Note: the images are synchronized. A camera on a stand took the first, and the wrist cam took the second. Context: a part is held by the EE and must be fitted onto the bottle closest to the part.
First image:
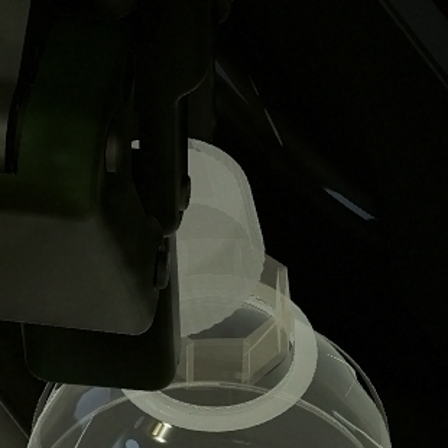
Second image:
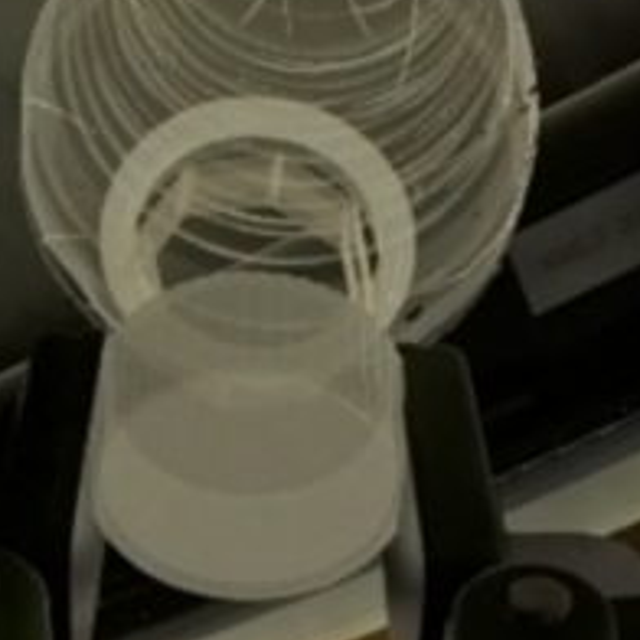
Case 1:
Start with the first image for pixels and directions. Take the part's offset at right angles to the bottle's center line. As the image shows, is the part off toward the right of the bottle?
No

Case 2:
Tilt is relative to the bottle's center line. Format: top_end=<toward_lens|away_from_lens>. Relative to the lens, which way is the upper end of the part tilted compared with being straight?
top_end=toward_lens

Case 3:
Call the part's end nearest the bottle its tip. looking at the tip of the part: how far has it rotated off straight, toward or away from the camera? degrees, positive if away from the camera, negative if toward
+3°

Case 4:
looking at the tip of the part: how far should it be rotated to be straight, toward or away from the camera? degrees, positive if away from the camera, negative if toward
-3°

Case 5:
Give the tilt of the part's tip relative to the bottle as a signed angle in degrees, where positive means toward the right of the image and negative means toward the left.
+10°

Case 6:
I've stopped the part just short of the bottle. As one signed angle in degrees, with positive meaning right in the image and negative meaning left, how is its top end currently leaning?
-10°
